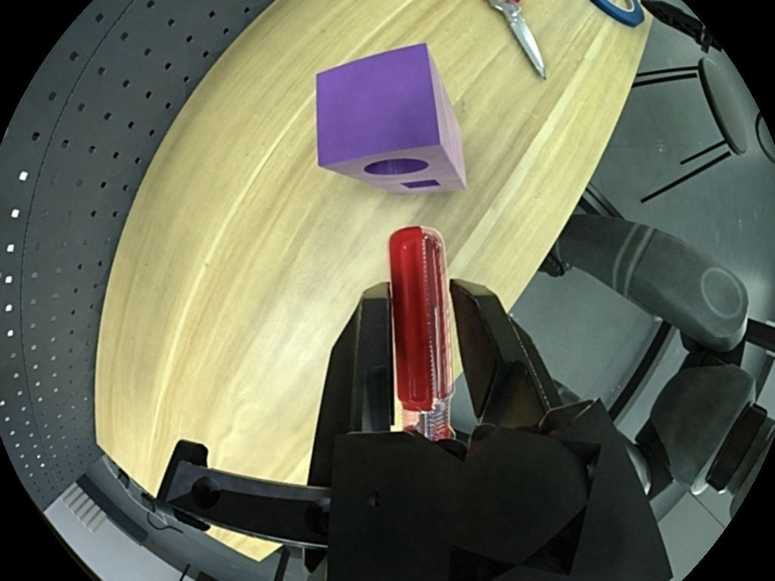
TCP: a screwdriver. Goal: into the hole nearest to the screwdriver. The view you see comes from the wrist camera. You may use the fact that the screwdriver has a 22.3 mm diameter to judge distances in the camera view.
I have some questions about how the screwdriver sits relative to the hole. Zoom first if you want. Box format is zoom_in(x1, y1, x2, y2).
zoom_in(160, 0, 580, 420)
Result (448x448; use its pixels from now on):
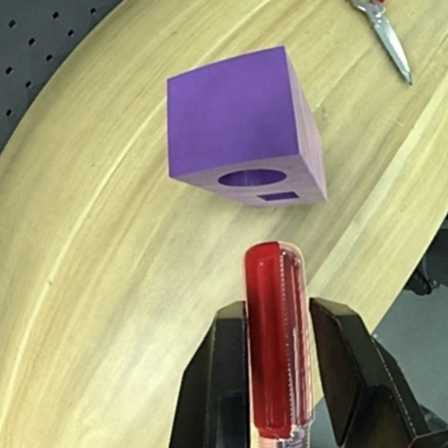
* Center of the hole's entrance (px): x=252, y=178
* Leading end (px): x=271, y=247
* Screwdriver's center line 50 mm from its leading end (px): x=280, y=387
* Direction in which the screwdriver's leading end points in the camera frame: [-0.06, -0.99, 0.12]
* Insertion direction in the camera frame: [-0.07, -0.98, -0.17]
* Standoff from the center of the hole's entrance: 0.0247 m
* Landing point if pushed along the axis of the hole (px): x=266, y=180
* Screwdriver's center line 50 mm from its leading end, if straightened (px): x=278, y=377

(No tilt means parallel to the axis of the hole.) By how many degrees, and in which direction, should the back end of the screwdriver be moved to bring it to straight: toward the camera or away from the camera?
17.1°, away from the camera

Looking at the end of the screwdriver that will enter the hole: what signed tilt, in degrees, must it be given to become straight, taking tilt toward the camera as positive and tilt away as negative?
17.1°

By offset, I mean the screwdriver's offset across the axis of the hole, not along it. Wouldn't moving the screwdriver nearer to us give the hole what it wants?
Yes

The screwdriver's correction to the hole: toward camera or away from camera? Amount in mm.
Toward camera, 4.7 mm.
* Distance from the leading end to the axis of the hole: 0.0067 m
